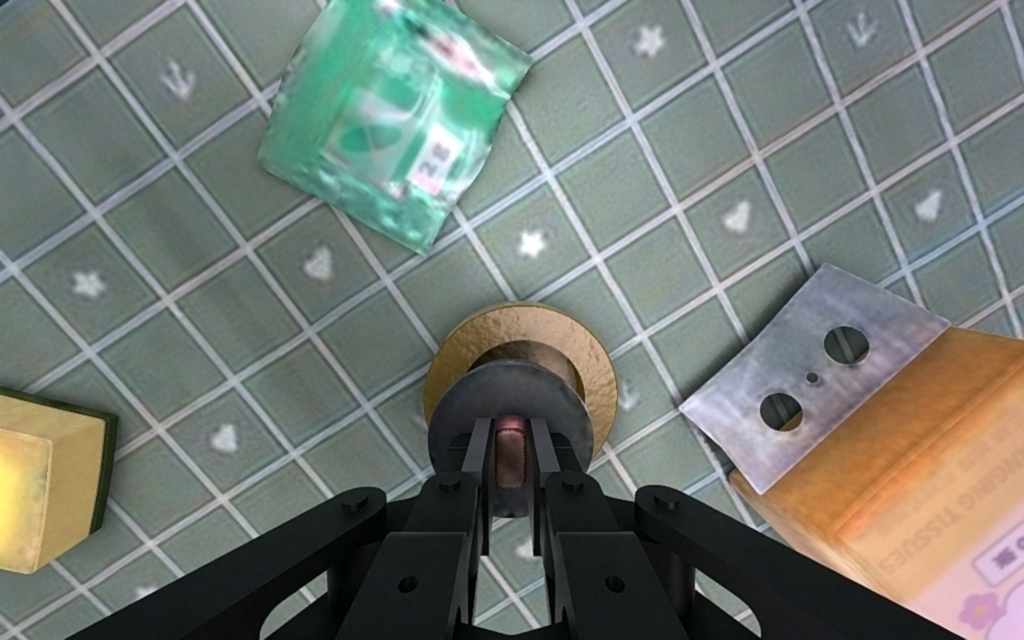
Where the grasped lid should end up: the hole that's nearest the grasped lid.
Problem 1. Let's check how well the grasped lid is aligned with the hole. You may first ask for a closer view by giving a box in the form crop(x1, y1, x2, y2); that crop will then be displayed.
crop(360, 220, 630, 490)
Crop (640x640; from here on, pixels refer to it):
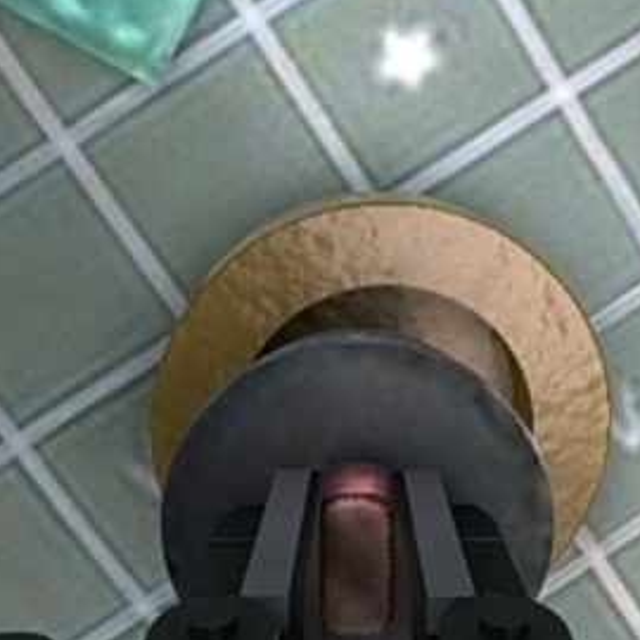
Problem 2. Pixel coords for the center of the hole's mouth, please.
(385, 432)
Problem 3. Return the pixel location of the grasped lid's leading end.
(357, 480)
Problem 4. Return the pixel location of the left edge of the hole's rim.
(236, 460)
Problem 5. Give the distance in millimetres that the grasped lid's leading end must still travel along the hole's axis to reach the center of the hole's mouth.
23.8 mm
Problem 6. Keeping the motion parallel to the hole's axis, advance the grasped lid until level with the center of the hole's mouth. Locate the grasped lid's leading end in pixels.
(351, 427)
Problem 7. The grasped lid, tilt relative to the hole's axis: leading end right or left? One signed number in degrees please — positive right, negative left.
4
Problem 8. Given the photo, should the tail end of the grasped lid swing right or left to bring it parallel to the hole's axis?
Right
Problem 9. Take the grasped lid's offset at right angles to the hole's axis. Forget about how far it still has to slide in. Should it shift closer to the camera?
No
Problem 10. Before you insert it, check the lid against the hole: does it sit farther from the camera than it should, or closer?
Closer
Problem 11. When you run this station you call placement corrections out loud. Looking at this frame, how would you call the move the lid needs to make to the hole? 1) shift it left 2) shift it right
2
